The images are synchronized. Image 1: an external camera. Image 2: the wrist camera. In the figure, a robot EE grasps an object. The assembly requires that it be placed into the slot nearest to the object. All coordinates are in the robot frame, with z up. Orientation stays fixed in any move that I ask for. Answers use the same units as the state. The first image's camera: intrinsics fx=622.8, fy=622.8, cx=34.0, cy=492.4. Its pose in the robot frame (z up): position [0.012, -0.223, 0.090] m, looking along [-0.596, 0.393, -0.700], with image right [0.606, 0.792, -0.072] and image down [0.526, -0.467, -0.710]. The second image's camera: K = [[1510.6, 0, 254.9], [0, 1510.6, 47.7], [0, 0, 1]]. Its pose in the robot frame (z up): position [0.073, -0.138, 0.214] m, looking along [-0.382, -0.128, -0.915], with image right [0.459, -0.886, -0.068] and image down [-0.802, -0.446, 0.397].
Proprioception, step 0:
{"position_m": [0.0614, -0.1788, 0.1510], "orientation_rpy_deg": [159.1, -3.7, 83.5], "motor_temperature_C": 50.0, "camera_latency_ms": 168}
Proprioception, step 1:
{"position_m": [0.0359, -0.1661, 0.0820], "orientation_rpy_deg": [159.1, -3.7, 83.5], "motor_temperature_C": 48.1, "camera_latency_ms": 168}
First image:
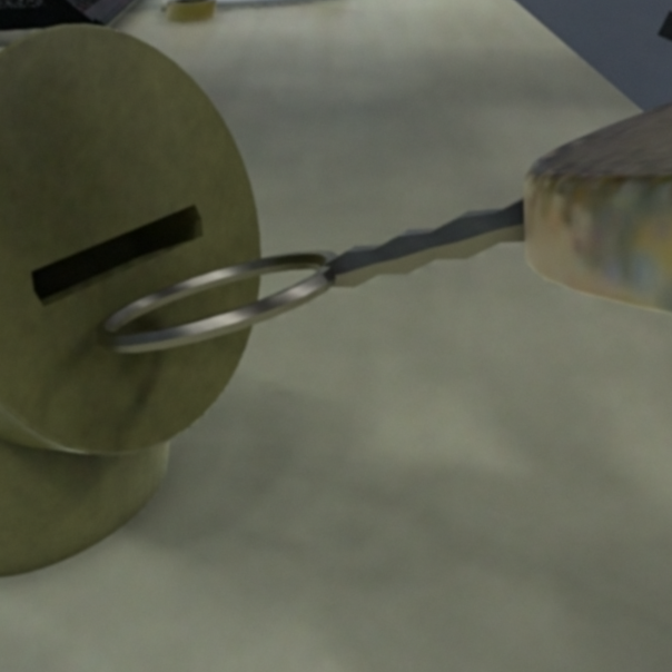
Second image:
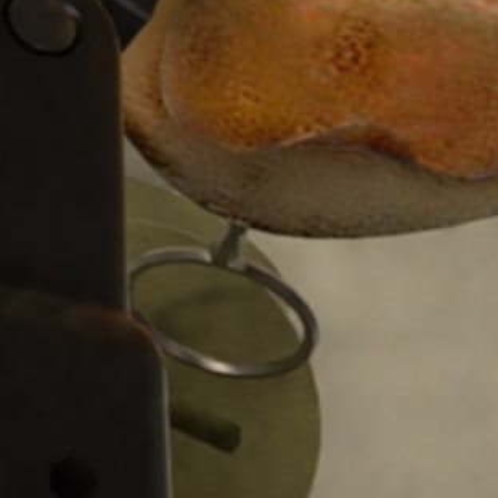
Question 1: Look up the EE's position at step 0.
[0.0614, -0.1788, 0.1510]
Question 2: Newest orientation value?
[159.1, -3.7, 83.5]
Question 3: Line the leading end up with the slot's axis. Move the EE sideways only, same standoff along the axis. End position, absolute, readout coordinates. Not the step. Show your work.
Now at [0.0359, -0.1661, 0.0820]
Move by [-0.0031, 0.0022, 0.0057]
x: 0.0359 - 0.0031 = 0.0328
y: -0.1661 + 0.0022 = -0.1639
z: 0.0820 + 0.0057 = 0.0877
Answer: [0.0328, -0.1639, 0.0877]
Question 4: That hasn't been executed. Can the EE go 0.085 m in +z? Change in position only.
[0.0000, 0.0000, 0.0850]
